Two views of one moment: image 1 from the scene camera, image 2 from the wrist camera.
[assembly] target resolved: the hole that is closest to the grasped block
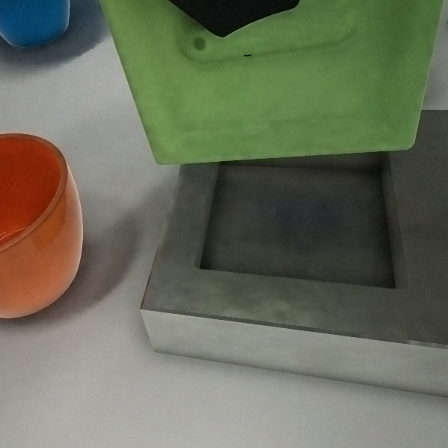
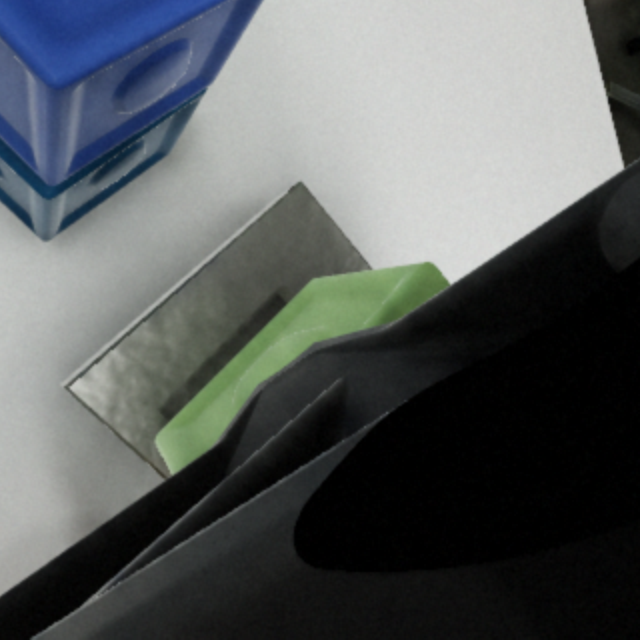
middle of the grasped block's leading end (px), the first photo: [277, 89]
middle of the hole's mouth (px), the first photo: [297, 204]
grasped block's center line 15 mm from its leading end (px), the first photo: [272, 32]
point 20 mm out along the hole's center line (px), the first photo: [303, 153]
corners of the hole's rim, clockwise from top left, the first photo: [218, 143], [390, 148], [408, 290], [191, 268]
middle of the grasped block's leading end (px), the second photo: [311, 422]
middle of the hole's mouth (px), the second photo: [283, 400]
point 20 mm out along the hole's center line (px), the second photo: [310, 404]
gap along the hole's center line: 37.4 mm
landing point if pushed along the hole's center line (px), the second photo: [258, 412]
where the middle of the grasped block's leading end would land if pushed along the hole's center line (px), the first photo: [270, 194]
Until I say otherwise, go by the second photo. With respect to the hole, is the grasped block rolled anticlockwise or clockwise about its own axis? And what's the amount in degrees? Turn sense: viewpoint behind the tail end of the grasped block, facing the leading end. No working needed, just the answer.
anticlockwise, 1 degree
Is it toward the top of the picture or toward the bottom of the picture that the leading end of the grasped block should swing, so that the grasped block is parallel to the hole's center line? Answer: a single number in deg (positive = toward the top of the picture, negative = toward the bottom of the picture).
-6
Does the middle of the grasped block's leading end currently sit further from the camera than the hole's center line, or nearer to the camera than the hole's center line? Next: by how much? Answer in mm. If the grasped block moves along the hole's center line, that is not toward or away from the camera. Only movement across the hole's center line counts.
nearer, 7.6 mm
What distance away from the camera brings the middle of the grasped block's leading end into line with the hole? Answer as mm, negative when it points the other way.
7.6
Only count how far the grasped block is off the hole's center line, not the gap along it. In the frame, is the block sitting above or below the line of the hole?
Below
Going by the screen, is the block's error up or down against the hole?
The error is down on the screen.
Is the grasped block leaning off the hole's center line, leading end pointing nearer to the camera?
no
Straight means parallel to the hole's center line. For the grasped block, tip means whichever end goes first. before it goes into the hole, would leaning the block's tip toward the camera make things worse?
no
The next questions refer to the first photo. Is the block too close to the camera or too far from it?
Too far
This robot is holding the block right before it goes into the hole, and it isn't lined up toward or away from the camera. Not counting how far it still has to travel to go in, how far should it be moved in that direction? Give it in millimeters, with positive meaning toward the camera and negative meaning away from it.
+3.6 mm
